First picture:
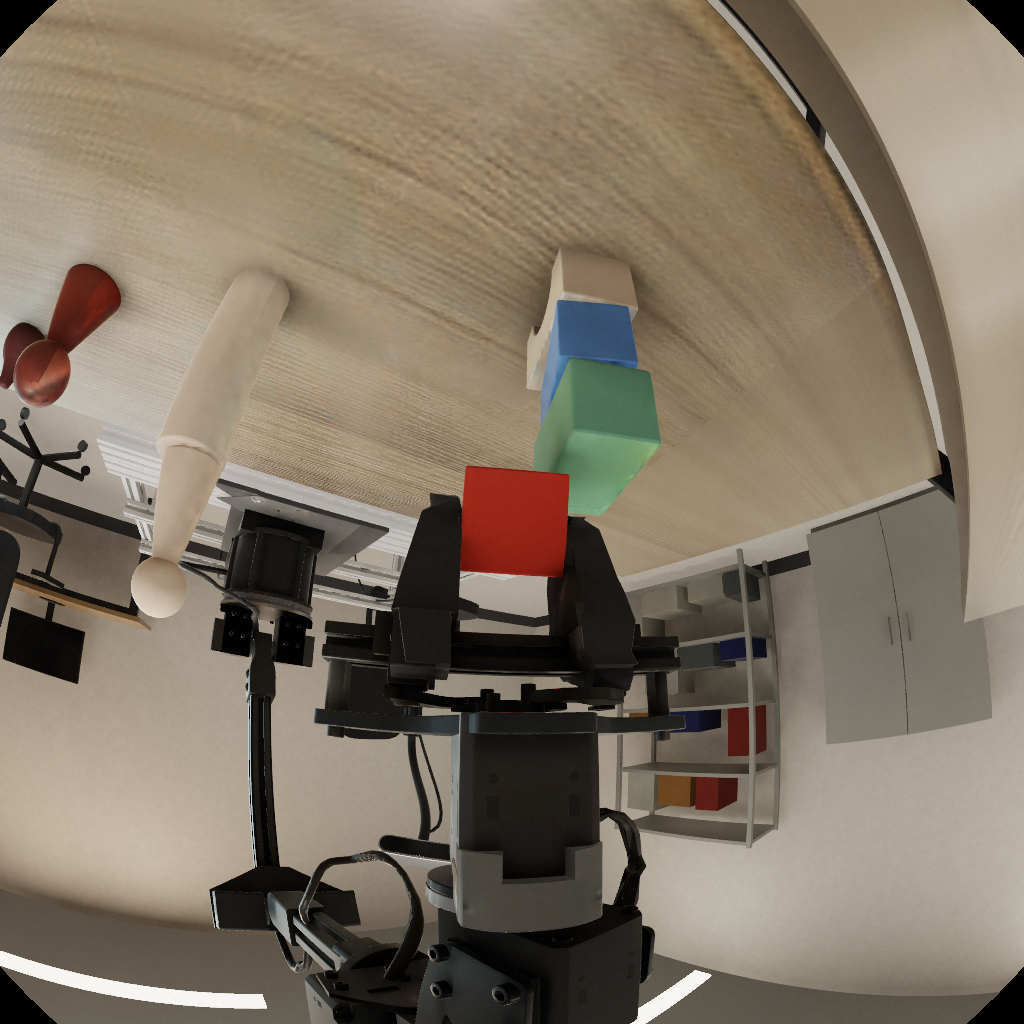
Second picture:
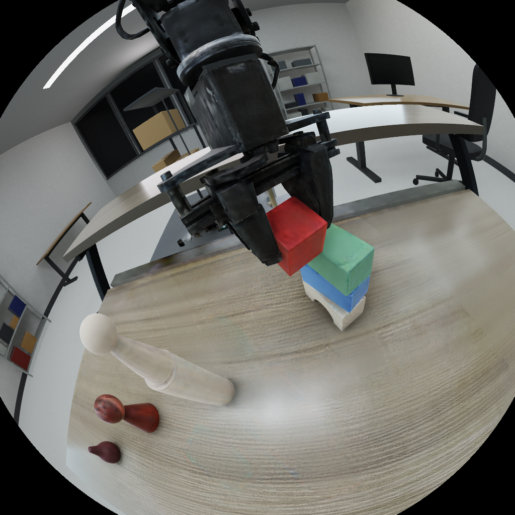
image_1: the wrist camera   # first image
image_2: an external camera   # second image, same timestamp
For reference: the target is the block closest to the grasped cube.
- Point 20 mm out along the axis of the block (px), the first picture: (592, 536)
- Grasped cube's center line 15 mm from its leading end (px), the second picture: (292, 235)
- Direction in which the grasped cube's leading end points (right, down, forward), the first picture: [0.06, -0.99, 0.13]
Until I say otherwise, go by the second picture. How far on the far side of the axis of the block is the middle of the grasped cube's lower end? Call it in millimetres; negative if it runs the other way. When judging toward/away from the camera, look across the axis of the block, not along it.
-9.9
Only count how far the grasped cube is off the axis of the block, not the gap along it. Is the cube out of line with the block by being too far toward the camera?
Yes
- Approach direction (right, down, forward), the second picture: [0.32, 0.67, 0.67]
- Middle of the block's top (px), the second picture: (331, 239)
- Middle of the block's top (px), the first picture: (590, 481)
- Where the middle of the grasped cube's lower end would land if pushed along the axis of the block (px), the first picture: (513, 461)
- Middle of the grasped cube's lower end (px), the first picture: (512, 478)
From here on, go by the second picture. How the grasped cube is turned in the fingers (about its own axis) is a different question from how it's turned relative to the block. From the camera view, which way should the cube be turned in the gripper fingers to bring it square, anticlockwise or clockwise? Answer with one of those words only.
clockwise
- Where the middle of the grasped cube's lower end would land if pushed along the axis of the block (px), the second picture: (294, 255)
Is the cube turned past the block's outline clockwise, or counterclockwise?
counterclockwise
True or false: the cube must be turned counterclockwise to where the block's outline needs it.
False
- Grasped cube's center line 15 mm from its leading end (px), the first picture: (509, 526)
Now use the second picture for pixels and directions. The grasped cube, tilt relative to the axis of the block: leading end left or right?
Left
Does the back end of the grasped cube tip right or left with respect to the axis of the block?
Right
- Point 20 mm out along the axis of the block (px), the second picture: (328, 216)
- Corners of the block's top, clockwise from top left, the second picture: (291, 232), (318, 214), (375, 247), (347, 272)
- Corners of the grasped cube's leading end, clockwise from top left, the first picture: (465, 464), (569, 473), (549, 490), (463, 483)
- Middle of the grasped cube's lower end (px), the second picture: (293, 249)
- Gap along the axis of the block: 6.2 mm
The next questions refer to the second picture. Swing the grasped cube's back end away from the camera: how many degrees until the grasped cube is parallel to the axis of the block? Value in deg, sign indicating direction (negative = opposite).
12.6
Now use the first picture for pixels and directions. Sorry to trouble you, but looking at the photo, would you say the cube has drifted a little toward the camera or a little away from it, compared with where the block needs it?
toward
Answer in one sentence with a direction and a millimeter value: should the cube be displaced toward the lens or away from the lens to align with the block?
It should be displaced 14.5 mm away from the lens.
